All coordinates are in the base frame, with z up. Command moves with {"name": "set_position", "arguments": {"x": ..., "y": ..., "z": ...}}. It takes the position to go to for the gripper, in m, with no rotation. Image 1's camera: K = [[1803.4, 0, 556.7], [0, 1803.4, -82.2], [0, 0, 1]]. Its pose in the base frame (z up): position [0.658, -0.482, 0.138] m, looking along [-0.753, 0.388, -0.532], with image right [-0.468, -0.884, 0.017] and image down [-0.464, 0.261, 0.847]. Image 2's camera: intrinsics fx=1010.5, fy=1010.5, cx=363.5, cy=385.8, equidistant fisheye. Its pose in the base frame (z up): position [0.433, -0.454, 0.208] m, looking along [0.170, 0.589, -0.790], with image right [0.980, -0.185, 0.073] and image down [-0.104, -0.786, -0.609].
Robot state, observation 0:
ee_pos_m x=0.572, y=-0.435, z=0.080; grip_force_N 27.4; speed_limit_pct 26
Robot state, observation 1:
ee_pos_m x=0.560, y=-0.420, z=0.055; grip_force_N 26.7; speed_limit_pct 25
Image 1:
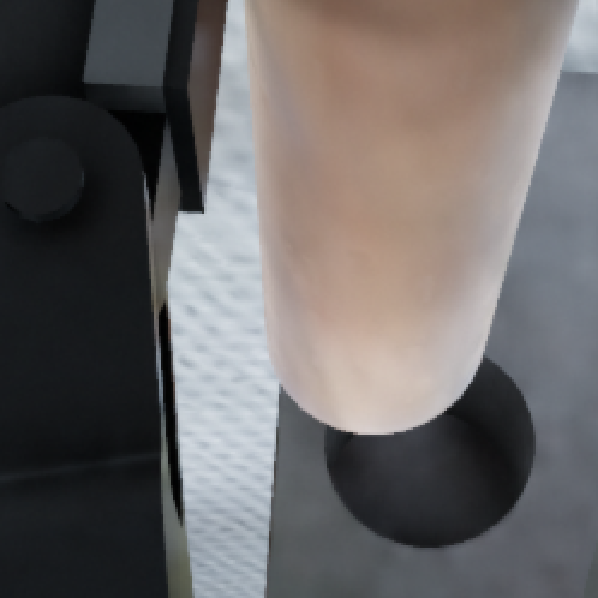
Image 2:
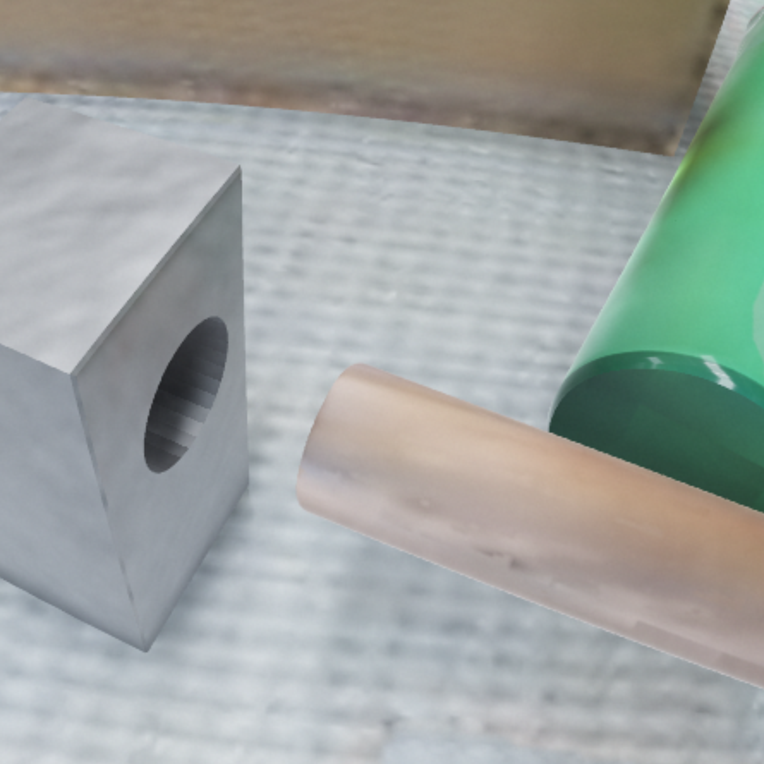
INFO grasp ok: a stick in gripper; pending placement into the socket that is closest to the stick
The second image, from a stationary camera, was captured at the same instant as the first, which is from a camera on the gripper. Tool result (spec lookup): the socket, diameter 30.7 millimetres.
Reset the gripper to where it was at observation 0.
{"name": "set_position", "arguments": {"x": 0.572, "y": -0.435, "z": 0.080}}
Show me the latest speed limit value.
25%
